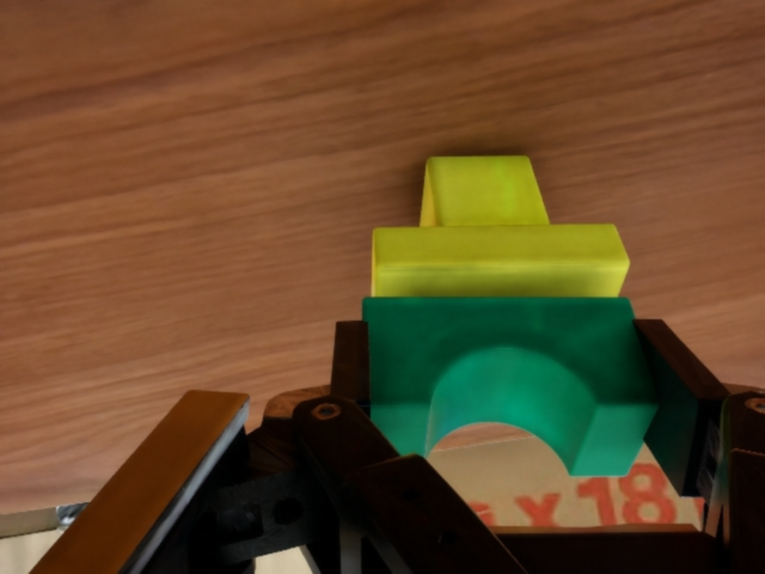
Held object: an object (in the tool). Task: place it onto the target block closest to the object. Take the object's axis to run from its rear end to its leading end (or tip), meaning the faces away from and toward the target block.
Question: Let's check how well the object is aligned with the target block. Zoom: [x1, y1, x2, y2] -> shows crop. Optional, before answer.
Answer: [220, 80, 680, 540]
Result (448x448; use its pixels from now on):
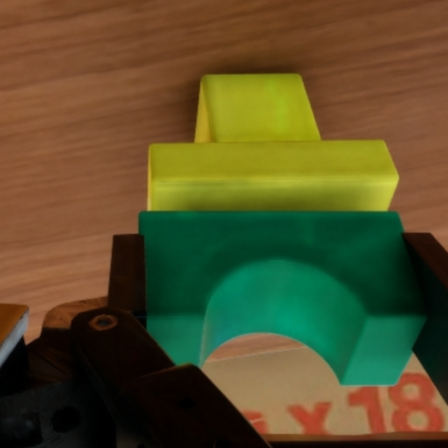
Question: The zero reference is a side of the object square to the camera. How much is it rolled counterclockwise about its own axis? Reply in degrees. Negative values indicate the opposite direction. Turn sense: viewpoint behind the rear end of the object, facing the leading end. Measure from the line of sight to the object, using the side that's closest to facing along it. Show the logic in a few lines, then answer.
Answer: Across its leading end, its midline runs from (138, 248) to (383, 249)
Square to the camera, that would run from (140, 265) to (387, 231)
So it's rolled about 13° clockwise
Answer: -13
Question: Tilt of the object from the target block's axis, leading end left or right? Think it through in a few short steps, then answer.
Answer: Leading end at (261, 249)
20 mm back along its center line: (271, 316)
If it were straight, that would be at (274, 316)
The difference has a component of 2.8 px left
At about 4.43 px/mm, that's 2.8 / 4.43 = 0.6 mm
Its rear end leans asin(0.6 / 20) = 2° that way, so its leading end points right
Answer: Right
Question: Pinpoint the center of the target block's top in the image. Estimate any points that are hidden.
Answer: (269, 220)
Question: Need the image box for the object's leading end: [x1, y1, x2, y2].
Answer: [138, 208, 399, 284]
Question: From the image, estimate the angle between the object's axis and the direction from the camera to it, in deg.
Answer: 51°
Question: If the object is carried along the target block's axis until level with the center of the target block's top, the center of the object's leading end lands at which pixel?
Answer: (256, 223)
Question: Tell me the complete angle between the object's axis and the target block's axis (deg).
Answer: 2°
